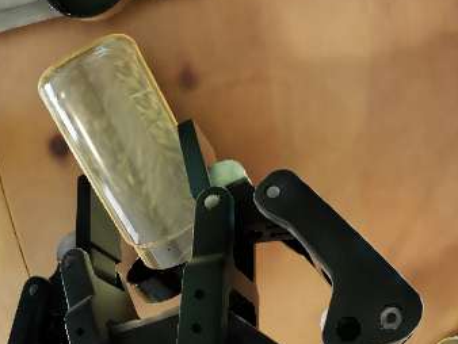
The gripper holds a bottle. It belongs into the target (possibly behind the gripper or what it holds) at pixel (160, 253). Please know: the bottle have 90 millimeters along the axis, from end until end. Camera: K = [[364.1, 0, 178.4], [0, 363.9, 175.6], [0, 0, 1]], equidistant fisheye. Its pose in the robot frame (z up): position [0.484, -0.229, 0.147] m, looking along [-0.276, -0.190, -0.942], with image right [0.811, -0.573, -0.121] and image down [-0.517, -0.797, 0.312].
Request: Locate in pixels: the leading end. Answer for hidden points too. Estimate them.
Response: (182, 239)
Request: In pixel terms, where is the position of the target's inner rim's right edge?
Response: (194, 227)
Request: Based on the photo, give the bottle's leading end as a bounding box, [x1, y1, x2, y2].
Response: [143, 214, 223, 269]
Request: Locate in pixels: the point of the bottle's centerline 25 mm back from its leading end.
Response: (155, 192)
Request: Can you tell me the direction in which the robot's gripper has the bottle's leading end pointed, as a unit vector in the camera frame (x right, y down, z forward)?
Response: [0.45, 0.85, 0.27]
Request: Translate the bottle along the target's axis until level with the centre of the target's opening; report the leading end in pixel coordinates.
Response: (188, 247)
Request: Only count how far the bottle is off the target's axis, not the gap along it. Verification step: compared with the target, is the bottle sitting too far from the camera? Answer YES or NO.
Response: NO
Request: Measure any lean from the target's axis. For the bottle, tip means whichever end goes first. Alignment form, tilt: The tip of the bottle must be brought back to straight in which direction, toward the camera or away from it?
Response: The tip must be brought back 6° toward the camera.
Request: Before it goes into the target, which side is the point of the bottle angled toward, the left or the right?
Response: It's angled toward the left.
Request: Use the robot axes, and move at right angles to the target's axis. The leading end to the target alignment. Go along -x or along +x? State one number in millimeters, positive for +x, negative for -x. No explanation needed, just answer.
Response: -18
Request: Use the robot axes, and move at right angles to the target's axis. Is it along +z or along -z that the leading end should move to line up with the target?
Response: -z
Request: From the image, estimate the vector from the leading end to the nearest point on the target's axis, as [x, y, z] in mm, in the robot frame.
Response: [-17.9, -0.1, -10.5]
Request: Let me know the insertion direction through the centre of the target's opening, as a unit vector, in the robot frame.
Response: [0.00, -1.00, 0.01]
